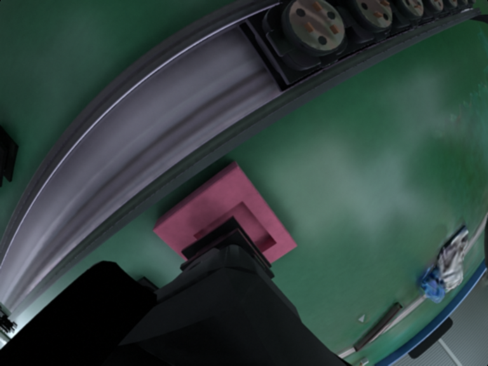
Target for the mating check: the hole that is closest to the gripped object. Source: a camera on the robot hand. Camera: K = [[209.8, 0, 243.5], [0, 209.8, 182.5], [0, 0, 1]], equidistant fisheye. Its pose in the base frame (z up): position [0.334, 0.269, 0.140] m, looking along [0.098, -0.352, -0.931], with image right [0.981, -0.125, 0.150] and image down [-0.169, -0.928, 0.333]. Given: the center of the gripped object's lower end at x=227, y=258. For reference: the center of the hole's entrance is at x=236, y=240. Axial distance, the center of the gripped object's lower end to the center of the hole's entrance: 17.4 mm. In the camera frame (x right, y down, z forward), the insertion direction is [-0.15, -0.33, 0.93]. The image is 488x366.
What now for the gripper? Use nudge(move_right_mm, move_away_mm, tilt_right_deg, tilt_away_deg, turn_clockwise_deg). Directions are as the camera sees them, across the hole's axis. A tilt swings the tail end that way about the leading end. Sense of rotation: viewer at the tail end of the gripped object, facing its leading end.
nudge(8.4, -0.7, 2, 11, -2)
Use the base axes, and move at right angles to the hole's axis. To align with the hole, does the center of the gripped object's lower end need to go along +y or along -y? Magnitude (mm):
+y, 0.5 mm
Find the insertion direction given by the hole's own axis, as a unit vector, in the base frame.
[0.00, 0.00, -1.00]
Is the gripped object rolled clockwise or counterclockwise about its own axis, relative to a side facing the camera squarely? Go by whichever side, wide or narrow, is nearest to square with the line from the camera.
Counterclockwise
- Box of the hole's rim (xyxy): [192, 200, 277, 271]
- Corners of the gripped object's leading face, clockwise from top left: x=181, y=249, x=233, y=214, x=271, y=264, x=222, y=293
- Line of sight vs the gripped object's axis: 29 deg
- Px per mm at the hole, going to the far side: 1.1
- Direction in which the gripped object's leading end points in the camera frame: [-0.10, -0.15, 0.98]
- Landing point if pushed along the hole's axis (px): x=225, y=242
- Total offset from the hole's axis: 8.5 mm
